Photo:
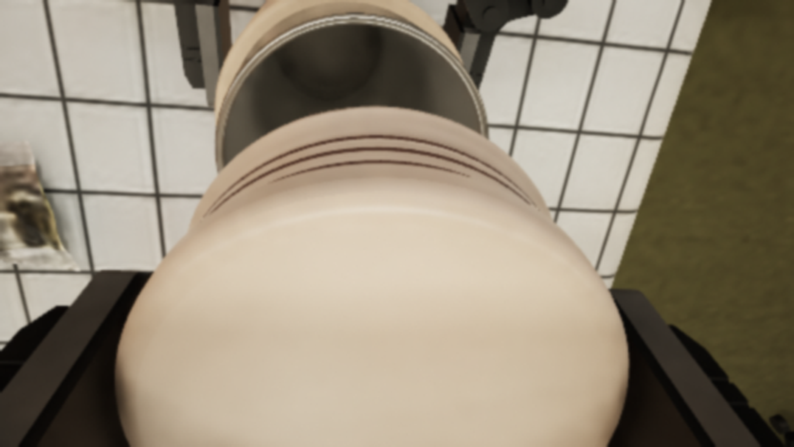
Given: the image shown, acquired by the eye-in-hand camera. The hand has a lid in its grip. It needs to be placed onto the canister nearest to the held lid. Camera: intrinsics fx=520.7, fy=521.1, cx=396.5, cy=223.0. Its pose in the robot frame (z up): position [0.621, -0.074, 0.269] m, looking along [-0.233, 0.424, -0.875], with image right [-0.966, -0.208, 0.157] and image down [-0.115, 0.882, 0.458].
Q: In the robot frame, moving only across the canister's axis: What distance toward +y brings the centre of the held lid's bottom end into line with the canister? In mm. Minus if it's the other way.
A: -13.7
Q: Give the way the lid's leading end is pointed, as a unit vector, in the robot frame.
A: [-0.10, -0.03, -0.99]
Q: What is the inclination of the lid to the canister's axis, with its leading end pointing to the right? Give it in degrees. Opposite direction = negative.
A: 5.9
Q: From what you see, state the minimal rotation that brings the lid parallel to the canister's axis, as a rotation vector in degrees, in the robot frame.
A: [2, -6, 0]
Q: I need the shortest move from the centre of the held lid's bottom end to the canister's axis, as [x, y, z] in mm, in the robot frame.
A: [3.1, -13.7, 0.0]
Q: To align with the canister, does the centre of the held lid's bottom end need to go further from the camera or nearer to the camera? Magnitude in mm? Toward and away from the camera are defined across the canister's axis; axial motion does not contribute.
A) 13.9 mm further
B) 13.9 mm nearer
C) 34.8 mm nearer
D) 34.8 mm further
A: B
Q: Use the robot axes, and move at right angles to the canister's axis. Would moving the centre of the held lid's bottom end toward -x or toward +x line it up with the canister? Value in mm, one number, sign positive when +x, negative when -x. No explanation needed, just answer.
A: 3.1
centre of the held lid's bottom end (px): [374, 286]
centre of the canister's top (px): [357, 160]
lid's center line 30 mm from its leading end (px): [379, 424]
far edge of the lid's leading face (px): [405, 413]
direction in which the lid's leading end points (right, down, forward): [-0.05, -0.47, 0.88]
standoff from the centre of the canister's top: 25.7 mm
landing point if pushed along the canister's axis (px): [360, 220]
